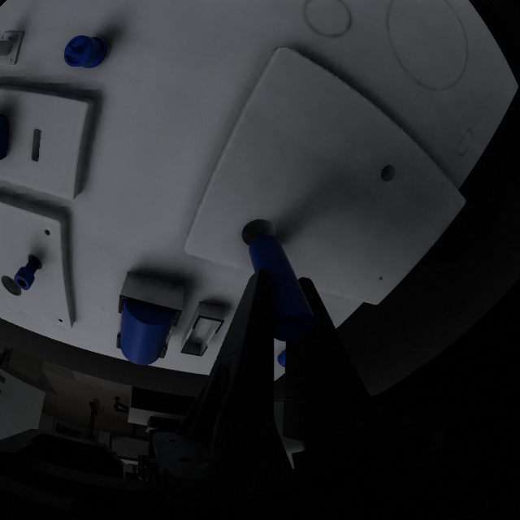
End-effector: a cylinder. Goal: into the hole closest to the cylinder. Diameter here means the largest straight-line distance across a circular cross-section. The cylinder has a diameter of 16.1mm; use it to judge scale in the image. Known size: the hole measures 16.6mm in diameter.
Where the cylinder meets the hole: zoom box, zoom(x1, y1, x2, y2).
zoom(180, 190, 350, 360)
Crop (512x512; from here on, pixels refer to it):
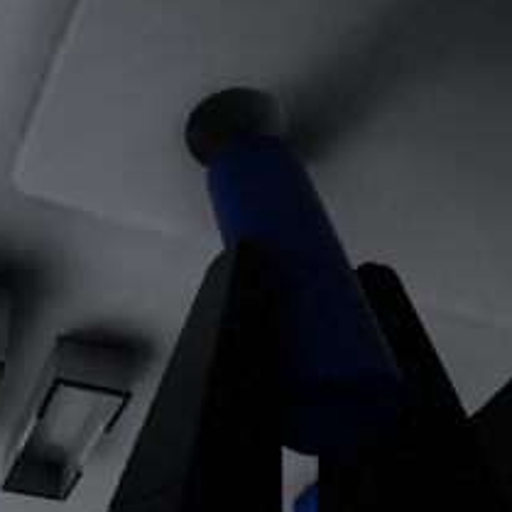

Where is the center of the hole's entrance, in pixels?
(237, 132)

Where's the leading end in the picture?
(254, 174)

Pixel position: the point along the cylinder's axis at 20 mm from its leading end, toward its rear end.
(284, 254)

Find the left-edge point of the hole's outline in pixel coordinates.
(187, 144)

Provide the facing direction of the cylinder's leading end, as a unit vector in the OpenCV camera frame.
[-0.20, -0.61, 0.77]

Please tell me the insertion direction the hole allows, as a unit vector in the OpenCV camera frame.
[-0.14, -0.64, 0.75]

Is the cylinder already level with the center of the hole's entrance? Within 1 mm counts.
No

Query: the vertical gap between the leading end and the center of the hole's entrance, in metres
0.0048

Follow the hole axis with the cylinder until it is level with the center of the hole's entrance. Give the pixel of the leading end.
(250, 157)

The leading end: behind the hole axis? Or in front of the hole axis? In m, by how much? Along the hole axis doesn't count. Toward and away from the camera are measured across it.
0.0057 m behind

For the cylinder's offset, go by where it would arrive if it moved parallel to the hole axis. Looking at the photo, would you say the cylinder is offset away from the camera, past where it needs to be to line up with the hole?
Yes

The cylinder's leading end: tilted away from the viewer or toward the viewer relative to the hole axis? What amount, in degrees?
1.2° away

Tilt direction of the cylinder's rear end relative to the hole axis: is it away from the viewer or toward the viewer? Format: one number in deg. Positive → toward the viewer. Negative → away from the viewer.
+1.2
